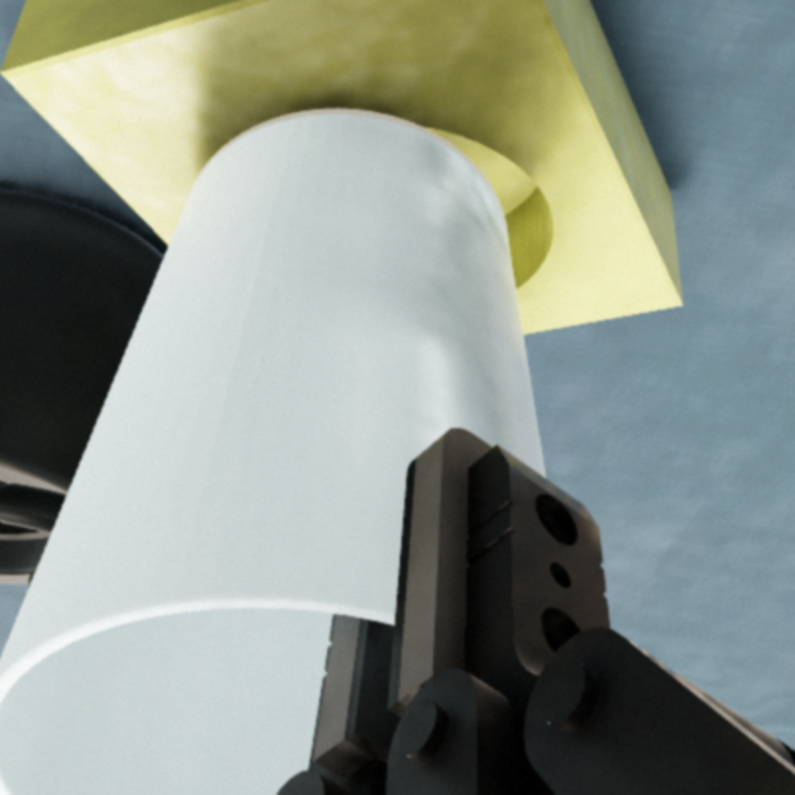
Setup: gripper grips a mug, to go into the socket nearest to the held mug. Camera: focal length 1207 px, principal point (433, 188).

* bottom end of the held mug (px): (346, 241)
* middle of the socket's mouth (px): (389, 231)
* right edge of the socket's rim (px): (551, 245)
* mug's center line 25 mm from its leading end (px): (335, 331)
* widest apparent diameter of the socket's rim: 328 px
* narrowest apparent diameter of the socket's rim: 195 px
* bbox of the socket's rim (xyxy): [225, 122, 553, 319]
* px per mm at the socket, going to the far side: 2.9
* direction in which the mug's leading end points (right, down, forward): [0.01, -0.60, 0.80]
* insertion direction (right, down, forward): [0.04, -0.78, 0.62]
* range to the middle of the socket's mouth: 24.7 cm
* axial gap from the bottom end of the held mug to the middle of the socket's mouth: 9 mm
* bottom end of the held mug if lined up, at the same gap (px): (386, 269)
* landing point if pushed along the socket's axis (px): (350, 203)

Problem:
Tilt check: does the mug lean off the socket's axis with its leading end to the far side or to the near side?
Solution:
far side

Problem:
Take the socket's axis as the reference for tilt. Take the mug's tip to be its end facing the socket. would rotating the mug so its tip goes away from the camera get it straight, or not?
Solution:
no

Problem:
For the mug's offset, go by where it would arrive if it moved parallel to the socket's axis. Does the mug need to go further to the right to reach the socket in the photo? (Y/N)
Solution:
Y

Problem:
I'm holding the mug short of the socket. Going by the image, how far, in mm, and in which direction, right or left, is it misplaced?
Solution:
8 mm, left

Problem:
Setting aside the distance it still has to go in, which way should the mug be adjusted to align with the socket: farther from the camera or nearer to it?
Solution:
Farther

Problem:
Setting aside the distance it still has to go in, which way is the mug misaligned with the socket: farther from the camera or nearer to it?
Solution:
Nearer
